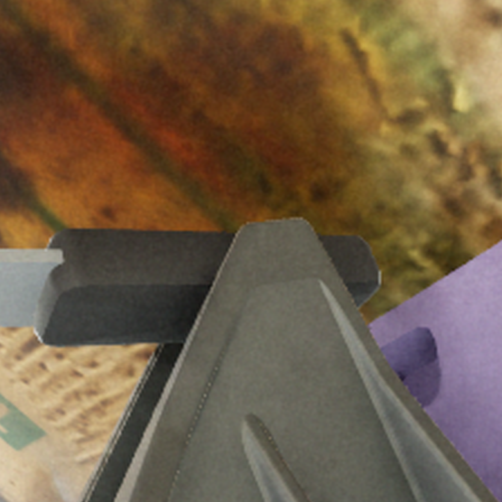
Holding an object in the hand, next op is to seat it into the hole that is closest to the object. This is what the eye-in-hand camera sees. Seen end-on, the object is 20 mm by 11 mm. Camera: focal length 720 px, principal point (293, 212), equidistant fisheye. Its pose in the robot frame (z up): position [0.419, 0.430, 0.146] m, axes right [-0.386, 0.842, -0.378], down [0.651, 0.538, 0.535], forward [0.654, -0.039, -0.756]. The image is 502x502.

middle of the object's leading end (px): (354, 285)
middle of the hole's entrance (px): (390, 382)
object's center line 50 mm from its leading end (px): (78, 290)
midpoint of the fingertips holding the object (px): (237, 259)
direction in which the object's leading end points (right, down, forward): [0.84, 0.04, 0.55]
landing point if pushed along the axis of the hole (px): (403, 302)
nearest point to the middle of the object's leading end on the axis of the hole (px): (338, 369)
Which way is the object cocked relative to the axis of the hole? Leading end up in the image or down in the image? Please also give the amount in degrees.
up, 16.5°
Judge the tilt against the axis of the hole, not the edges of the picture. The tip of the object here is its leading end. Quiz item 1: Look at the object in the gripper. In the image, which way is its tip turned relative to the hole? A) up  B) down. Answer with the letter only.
A
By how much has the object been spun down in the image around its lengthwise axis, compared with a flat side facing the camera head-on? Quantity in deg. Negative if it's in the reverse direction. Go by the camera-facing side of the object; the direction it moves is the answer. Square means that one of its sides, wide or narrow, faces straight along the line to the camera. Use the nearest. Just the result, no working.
-30.3
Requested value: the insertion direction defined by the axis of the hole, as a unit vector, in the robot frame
[0.23, 0.82, -0.52]
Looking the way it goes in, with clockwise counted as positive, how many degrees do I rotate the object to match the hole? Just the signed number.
+4.5
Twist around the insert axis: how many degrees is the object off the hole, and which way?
4.5°, counterclockwise
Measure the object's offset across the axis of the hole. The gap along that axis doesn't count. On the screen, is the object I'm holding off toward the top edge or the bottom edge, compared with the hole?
top
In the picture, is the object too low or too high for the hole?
It's too high in the picture.
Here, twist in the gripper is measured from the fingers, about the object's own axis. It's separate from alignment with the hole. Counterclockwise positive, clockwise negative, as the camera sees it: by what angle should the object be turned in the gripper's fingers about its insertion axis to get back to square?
-6.1°
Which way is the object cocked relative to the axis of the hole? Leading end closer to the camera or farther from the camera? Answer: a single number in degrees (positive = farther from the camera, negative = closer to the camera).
1.6
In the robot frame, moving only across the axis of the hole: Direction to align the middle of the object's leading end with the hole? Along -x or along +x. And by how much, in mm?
+x, 8 mm
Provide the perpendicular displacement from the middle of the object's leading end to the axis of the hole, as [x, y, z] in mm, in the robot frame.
[7.6, 5.4, 12.0]
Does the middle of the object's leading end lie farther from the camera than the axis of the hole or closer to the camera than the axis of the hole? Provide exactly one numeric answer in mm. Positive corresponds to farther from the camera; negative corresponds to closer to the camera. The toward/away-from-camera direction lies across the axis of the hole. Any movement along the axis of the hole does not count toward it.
3
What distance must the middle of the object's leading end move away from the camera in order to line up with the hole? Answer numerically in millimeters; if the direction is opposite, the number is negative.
-3
